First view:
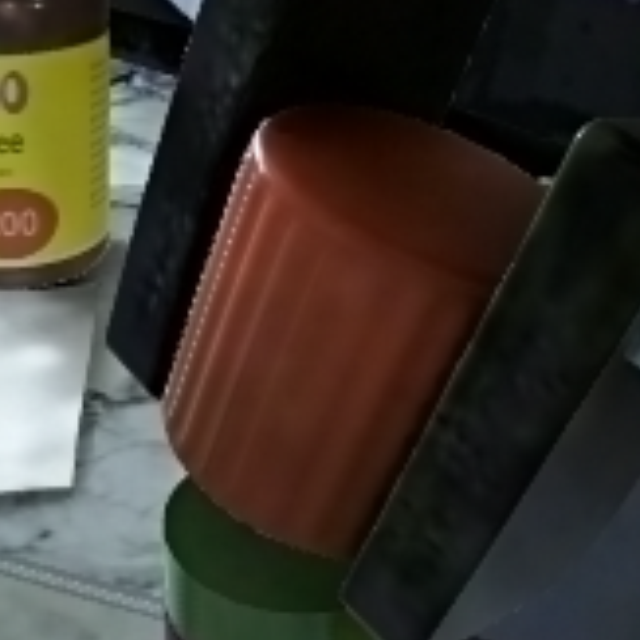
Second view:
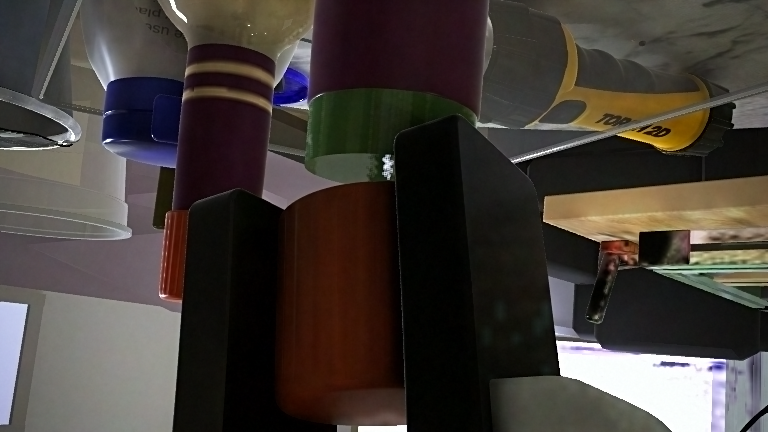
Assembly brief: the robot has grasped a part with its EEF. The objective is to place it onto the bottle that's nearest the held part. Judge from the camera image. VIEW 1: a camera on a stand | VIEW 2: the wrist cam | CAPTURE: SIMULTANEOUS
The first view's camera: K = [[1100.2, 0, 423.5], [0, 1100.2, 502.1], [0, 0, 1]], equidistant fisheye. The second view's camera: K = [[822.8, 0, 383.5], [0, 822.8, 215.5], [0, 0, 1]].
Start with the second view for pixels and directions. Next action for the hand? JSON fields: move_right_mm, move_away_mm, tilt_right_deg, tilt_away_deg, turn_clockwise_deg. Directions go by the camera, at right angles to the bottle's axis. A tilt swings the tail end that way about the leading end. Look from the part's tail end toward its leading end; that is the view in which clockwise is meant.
{"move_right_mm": 0.6, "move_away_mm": 1.5, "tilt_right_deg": -6, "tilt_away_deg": 15, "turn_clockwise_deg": 0}
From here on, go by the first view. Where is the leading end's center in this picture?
[321, 443]
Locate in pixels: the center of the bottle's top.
[298, 518]
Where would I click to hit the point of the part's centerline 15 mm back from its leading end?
[398, 273]
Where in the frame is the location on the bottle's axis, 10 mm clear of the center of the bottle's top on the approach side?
[305, 407]
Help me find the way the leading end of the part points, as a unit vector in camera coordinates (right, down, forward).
[-0.38, 0.71, 0.59]
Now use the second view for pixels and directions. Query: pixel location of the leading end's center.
[379, 224]
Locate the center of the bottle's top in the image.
[388, 174]
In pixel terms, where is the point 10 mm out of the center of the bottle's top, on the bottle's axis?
[381, 255]
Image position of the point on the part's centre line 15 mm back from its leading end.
[382, 347]
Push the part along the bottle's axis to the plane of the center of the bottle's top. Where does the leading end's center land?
[383, 171]
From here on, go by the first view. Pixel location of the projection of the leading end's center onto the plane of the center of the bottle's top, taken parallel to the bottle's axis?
[316, 511]
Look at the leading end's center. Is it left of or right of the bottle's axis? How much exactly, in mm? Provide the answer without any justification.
1.3 mm right
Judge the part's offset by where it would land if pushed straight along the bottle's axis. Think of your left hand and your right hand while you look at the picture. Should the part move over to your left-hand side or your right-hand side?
It should move over to the left-hand side.
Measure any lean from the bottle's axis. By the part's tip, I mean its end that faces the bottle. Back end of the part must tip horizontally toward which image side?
Left
